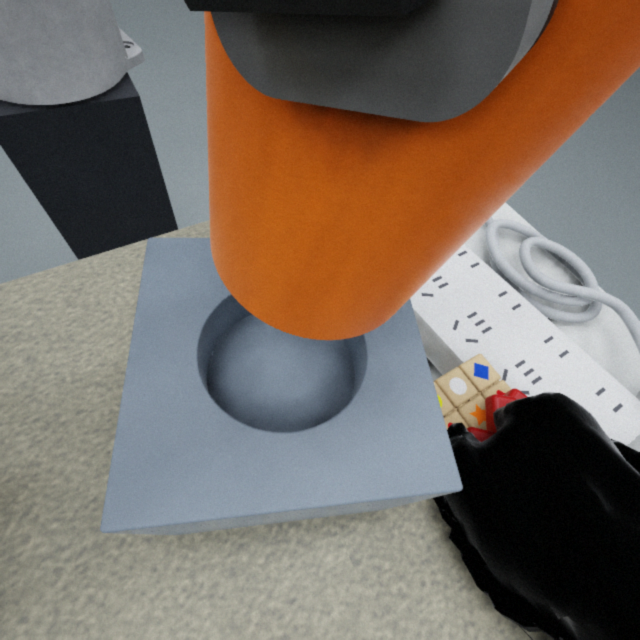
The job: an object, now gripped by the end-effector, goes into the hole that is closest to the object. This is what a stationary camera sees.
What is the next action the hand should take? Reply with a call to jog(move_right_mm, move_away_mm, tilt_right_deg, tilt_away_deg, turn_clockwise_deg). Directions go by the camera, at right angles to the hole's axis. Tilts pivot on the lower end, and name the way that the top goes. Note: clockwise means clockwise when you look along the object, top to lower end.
jog(-5.0, -8.4, -8, 5, 0)

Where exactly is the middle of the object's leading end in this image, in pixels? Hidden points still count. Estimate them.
(316, 246)

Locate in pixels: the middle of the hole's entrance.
(284, 346)

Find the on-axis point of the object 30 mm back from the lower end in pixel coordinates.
(360, 139)

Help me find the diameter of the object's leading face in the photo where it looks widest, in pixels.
206 px

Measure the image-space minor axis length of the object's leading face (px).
164 px

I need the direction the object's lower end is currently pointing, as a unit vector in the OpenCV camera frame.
[-0.25, 0.41, 0.88]

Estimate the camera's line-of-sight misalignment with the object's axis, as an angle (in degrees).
39°

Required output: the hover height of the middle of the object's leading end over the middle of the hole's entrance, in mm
37.9 mm

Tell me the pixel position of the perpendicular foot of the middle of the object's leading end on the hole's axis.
(291, 271)

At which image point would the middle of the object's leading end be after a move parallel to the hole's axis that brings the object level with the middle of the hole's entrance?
(303, 325)
